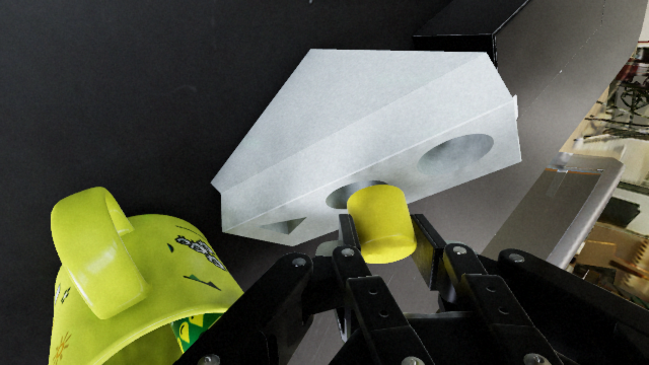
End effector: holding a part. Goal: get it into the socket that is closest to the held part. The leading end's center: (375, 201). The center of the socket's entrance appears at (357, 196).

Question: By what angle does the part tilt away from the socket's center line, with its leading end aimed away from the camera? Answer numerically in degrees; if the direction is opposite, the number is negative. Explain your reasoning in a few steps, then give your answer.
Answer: Leading end at (375, 201)
20 mm back along its center line: (382, 234)
If it were straight, that would be at (385, 236)
The difference has a component of 2.0 px nearer to the camera
At about 0.5 px/mm, that's 2.0 / 0.5 = 4.0 mm
Its rear end leans asin(4.0 / 20) = 12° that way, so its leading end points further from the camera
Answer: 12
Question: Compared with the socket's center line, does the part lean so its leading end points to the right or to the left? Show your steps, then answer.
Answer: Leading end at (375, 201)
20 mm back along its center line: (382, 234)
If it were straight, that would be at (385, 236)
The difference has a component of 2.4 px to the left
At about 1.99 px/mm, that's 2.4 / 1.99 = 1.2 mm
Its rear end leans asin(1.2 / 20) = 3° that way, so its leading end points to the right
Answer: Right
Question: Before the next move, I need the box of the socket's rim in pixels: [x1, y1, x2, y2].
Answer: [325, 180, 390, 209]
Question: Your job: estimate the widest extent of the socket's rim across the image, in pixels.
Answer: 66
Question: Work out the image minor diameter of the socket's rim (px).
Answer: 25
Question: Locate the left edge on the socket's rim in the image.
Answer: (326, 203)
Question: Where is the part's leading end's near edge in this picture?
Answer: (372, 185)
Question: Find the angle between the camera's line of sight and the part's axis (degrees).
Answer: 58
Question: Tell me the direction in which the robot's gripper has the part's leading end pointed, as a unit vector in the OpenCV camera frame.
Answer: [-0.07, -0.80, 0.60]
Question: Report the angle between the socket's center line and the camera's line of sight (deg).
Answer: 68
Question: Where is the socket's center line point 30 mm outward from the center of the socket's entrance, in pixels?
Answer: (371, 250)
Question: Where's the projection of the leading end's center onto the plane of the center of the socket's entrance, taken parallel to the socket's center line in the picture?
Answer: (373, 194)
